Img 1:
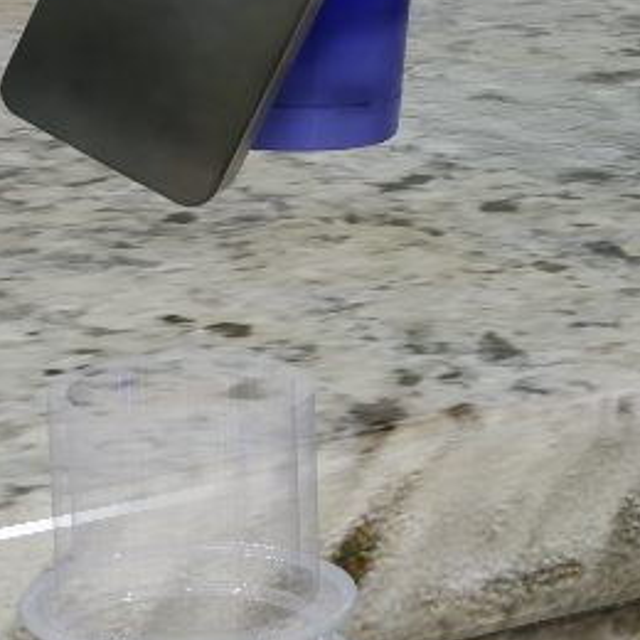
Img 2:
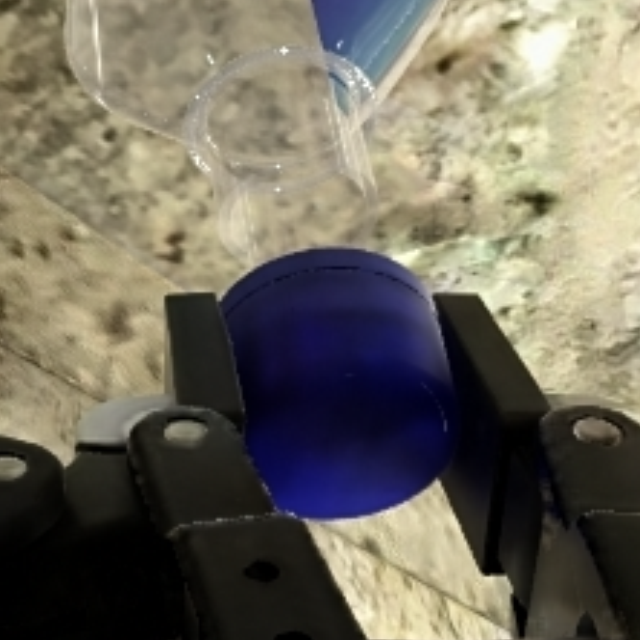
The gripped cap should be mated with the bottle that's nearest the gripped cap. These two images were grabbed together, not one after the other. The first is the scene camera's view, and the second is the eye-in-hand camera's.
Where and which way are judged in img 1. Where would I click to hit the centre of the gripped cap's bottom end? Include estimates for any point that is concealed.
[229, 115]

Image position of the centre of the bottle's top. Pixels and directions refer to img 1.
[180, 389]

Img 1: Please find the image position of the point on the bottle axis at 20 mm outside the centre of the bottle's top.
[172, 181]

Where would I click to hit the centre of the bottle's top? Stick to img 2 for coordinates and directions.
[298, 218]

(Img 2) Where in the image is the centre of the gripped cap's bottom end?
[321, 331]

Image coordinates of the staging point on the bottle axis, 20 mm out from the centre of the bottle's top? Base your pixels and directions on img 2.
[317, 319]

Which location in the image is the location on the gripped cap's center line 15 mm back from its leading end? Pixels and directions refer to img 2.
[335, 414]

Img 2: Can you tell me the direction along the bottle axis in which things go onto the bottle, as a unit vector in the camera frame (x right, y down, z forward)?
[-0.07, -0.77, 0.63]

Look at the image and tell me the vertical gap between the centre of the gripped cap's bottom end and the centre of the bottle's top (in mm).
26.2 mm

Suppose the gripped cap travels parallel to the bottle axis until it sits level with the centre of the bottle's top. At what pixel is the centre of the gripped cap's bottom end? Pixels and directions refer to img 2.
[294, 193]

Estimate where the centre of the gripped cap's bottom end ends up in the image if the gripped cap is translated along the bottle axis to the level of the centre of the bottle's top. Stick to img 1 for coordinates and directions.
[239, 387]

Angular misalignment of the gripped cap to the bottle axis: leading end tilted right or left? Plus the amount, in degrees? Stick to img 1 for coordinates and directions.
left, 7.3°

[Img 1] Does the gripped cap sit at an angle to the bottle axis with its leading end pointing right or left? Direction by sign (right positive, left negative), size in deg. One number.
-7.3

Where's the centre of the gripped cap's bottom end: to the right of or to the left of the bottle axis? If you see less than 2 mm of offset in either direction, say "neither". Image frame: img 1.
right

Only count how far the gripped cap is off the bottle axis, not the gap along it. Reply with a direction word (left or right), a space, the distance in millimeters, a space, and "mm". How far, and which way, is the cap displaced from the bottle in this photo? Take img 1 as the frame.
right 5.5 mm

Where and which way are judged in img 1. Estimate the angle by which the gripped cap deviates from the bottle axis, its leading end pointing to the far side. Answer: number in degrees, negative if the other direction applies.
-0.8

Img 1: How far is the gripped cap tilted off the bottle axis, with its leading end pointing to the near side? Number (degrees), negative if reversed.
+0.8
